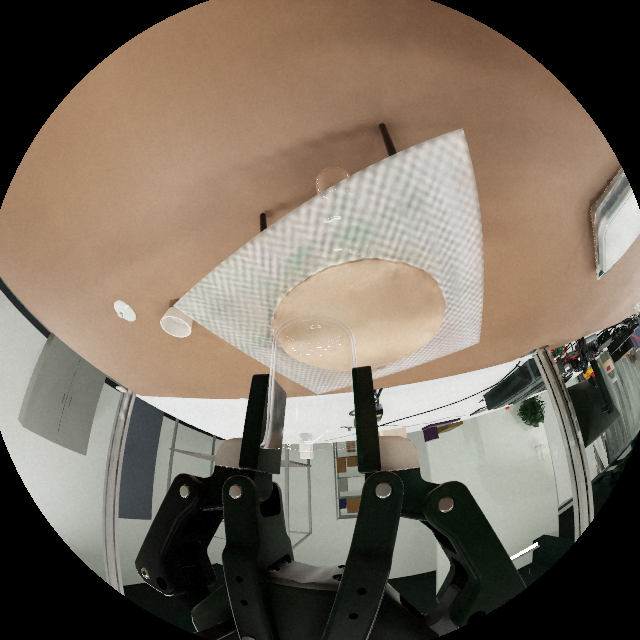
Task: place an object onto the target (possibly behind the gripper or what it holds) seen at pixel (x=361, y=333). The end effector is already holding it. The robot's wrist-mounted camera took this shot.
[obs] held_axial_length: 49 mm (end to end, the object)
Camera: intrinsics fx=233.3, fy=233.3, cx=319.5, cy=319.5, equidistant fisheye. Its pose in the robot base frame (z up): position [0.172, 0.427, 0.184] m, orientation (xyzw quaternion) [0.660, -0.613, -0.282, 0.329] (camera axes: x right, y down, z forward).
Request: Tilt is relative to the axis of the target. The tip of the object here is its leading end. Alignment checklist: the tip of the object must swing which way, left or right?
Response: left
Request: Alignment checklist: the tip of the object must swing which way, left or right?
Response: left
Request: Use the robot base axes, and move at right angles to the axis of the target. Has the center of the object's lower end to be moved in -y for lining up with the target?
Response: yes
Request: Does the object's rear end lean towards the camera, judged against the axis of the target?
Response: no
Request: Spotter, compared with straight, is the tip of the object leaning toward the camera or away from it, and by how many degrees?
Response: Toward the camera, 6°
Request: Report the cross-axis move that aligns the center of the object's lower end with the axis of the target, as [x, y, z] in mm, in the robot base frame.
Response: [-6.4, -23.6, 0.0]
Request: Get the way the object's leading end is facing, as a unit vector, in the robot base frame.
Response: [0.11, -0.01, -0.99]
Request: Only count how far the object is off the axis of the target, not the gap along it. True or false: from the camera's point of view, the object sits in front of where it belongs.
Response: True
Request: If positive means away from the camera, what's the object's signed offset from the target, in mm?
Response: -11.2 mm
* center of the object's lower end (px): (313, 331)
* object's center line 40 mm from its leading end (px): (313, 425)
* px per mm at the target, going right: 2.1
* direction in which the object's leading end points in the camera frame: [-0.01, -0.84, 0.54]
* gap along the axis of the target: 4.2 mm
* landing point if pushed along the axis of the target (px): (313, 323)
